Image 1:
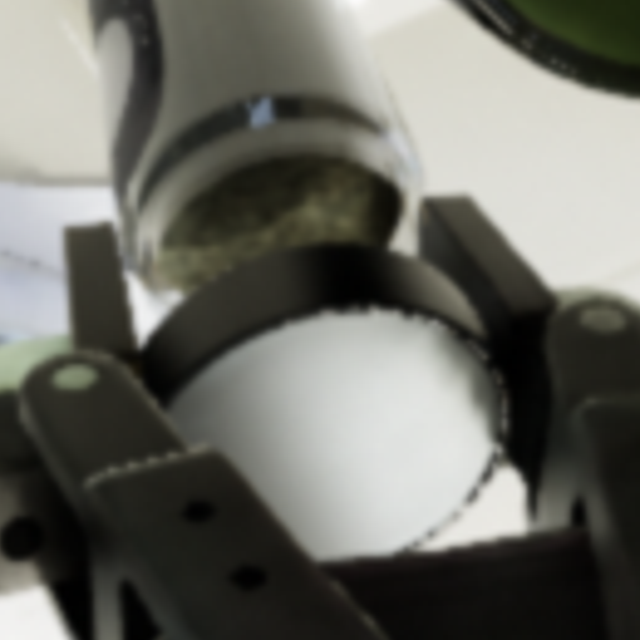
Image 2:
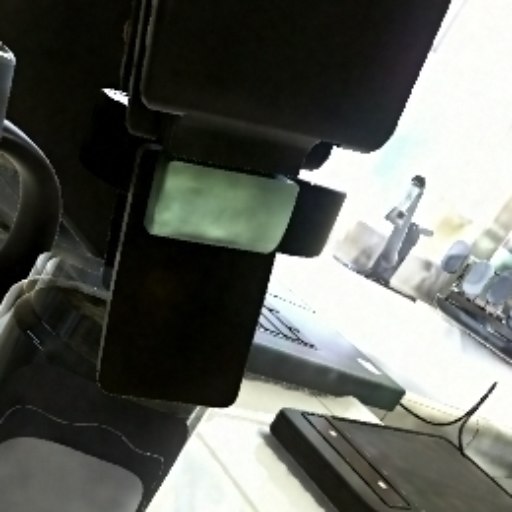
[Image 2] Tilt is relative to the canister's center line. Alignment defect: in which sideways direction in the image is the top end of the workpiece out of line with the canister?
Left

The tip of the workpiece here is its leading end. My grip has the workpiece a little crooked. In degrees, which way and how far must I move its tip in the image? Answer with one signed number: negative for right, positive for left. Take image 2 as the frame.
9.1°

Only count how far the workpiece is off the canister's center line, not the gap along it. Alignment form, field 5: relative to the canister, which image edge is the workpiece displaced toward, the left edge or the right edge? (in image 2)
Right edge

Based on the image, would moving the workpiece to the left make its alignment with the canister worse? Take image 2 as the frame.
No

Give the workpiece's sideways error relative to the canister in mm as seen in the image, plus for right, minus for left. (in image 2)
+1.2 mm

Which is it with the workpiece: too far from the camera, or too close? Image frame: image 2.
Too close to the camera, 1.6 mm.

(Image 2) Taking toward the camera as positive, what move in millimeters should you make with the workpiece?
-1.6 mm

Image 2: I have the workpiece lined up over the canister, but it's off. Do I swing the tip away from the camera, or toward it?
Toward the camera.

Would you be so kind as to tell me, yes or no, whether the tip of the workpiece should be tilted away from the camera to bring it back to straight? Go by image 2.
No

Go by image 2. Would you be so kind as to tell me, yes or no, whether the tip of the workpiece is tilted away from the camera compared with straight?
Yes
